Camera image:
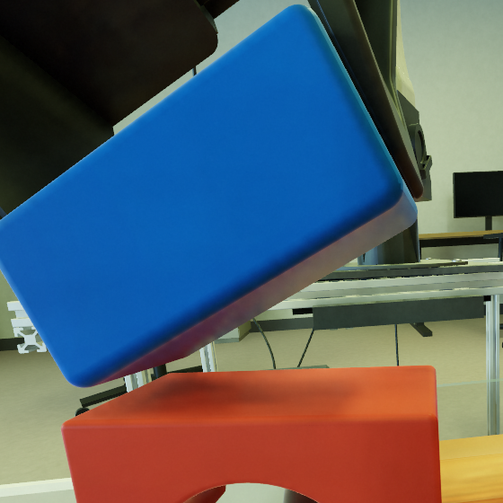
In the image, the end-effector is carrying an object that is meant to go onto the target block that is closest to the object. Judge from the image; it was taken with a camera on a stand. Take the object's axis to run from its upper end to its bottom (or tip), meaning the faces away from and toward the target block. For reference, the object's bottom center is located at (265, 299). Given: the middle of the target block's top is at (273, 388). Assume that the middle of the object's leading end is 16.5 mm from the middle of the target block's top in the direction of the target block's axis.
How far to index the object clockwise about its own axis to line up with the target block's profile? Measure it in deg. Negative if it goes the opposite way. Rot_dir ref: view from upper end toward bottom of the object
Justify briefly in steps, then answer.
Across its bottom, its midline runs from (137, 375) to (416, 211)
Matched to the target block, that would run from (133, 376) to (416, 211)
So it's rolled about 2° clockwise
=> -2
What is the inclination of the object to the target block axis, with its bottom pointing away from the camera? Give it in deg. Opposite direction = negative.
-14
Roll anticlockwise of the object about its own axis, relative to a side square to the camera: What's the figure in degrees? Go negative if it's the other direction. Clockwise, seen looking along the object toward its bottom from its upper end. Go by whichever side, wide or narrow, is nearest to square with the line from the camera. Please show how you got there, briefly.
Across its bottom, its midline runs from (137, 375) to (416, 211)
Square to the camera, that would run from (96, 385) to (410, 226)
So it's rolled about 23° clockwise
=> -23
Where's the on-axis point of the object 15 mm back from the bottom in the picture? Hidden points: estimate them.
(222, 223)
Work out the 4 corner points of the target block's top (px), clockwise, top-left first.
(53, 423), (167, 370), (436, 362), (439, 416)
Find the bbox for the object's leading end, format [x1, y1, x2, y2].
[71, 195, 422, 396]
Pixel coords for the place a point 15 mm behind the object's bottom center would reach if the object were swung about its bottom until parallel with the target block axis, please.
(255, 210)
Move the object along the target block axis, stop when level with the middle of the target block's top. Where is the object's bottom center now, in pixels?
(276, 388)
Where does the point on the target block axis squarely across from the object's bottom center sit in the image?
(262, 299)
